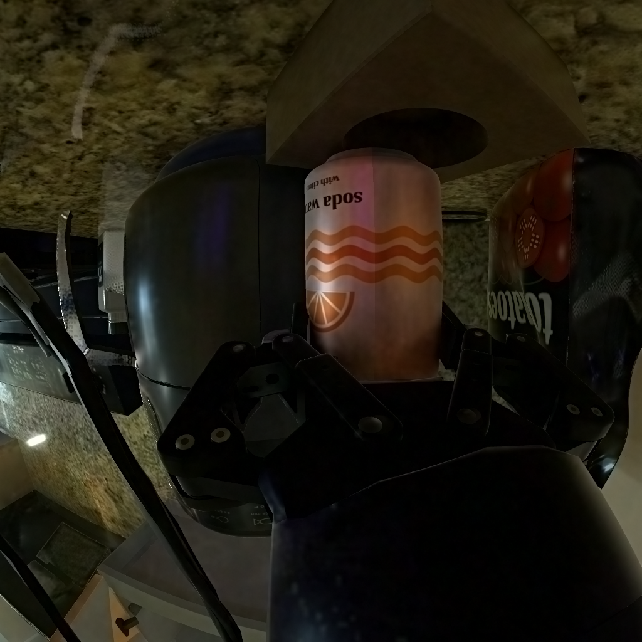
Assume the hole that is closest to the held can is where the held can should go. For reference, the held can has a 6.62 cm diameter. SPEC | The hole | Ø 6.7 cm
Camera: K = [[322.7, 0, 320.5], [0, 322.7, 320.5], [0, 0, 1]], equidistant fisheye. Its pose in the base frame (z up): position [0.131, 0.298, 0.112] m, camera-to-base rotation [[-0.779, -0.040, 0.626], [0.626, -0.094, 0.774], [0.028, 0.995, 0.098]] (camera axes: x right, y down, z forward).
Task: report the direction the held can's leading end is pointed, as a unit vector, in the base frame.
[-0.05, -0.04, -1.00]
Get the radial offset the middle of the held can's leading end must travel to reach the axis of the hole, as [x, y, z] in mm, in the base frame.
[-25.6, -3.2, 0.0]
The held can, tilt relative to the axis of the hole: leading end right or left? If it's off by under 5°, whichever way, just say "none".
none
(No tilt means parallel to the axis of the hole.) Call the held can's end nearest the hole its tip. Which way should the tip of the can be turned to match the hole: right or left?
Left
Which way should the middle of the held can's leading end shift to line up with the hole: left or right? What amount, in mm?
22 mm right
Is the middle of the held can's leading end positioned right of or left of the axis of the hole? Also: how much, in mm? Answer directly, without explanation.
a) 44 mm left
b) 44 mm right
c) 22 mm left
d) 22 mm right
c
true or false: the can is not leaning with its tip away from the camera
true
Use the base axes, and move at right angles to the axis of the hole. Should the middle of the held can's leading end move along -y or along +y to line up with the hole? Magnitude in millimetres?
3 mm -y
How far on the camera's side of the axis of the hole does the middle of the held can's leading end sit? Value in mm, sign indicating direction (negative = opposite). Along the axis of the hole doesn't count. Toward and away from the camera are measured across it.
-14
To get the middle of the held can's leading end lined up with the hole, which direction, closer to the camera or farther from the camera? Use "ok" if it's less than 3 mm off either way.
Closer
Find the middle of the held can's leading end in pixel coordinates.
[371, 163]
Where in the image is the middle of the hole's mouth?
[416, 144]
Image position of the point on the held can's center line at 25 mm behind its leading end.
[373, 211]
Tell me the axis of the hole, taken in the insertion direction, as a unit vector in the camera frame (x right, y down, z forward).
[-0.03, -0.99, -0.10]
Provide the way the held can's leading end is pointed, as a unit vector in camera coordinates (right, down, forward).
[-0.01, -0.99, -0.15]
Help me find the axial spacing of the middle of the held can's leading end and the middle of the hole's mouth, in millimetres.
3
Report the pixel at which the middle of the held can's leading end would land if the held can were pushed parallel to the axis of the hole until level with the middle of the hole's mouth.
[371, 158]
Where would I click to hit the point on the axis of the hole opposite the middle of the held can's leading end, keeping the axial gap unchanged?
[416, 150]
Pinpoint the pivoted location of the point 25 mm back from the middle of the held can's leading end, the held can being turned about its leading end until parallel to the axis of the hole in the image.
[374, 211]
